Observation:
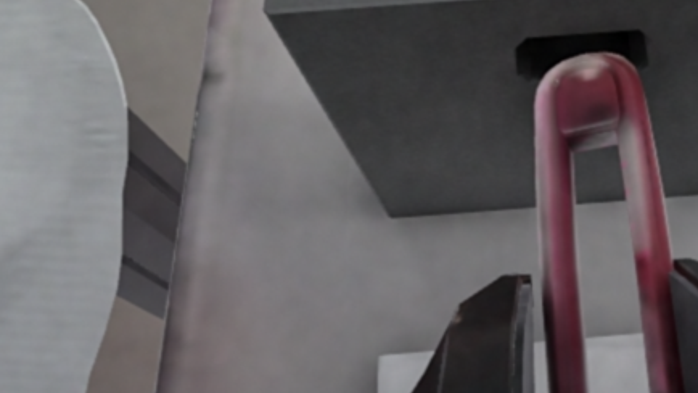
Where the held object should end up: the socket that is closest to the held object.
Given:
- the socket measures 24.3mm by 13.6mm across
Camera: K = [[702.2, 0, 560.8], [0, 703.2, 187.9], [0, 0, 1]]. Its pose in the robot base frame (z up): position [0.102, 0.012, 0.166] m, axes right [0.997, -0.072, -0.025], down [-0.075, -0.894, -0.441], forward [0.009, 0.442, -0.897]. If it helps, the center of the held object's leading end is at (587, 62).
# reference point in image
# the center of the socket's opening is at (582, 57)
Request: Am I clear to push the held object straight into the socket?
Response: Not yet. Turn the held object 13 deg clockwise, as seen from its rear end. Then slide it straight in.

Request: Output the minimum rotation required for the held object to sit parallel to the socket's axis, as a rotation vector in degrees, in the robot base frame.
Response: [1, 0, 1]

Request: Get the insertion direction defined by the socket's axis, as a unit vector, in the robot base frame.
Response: [0.00, 1.00, 0.00]

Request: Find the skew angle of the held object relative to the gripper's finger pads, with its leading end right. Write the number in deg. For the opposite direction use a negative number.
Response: 0

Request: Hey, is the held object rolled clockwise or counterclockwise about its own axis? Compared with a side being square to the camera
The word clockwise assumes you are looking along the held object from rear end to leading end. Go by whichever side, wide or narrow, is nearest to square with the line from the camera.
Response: counterclockwise

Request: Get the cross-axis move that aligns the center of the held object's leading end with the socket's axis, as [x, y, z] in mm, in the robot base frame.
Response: [-0.6, 0.0, -0.2]

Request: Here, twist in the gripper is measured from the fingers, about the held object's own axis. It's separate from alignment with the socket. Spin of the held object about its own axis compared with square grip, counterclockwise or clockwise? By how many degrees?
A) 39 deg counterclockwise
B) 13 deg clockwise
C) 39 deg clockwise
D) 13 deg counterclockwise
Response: D

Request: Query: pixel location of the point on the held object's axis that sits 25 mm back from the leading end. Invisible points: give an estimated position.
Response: (598, 187)

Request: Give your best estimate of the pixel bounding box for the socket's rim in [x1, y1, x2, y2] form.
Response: [513, 29, 651, 83]

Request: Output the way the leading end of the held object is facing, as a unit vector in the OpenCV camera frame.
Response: [-0.06, -0.89, 0.46]

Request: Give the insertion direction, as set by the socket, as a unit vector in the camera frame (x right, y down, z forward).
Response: [-0.07, -0.89, 0.44]

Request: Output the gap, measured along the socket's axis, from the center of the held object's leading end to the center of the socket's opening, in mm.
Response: 1.2

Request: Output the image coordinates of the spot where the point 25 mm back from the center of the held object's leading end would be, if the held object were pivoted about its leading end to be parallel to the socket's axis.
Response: (600, 188)

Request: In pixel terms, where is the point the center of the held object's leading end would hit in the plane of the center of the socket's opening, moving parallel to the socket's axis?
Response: (586, 56)
